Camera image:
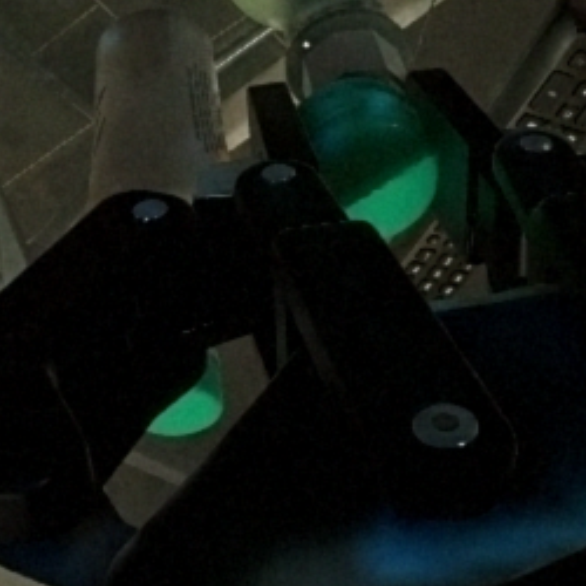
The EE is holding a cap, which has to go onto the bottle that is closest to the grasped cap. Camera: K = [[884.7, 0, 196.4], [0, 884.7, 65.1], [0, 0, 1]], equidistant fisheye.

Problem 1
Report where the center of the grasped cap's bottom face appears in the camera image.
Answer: (351,139)
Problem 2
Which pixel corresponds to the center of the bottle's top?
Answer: (363,110)
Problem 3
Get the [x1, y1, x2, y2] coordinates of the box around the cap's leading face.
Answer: [283, 76, 417, 197]
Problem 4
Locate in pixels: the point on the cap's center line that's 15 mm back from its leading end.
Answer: (369,180)
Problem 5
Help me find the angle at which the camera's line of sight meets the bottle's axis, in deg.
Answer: 41.6°
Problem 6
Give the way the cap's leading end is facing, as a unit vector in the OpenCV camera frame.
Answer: [-0.05, -0.40, 0.92]
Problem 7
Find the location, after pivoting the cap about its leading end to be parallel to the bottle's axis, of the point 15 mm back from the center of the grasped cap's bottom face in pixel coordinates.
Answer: (368,195)
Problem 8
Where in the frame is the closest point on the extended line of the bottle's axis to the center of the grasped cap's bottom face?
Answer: (370,132)
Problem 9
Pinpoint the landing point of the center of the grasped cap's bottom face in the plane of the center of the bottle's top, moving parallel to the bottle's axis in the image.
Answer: (345,117)
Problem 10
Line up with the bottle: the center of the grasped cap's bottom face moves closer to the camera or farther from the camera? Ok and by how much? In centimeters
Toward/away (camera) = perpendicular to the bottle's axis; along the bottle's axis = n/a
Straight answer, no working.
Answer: closer, 0.03 cm
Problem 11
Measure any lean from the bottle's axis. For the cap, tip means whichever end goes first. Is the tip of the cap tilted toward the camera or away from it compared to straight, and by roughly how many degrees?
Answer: Away from the camera, 12.3°
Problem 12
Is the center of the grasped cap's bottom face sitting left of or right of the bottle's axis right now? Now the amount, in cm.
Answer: left, 0.38 cm
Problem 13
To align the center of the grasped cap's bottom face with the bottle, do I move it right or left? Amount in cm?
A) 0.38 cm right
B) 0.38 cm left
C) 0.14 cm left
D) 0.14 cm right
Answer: A
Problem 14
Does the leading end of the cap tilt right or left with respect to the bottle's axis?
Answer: left
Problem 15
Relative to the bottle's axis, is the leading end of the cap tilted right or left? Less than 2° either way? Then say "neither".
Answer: left
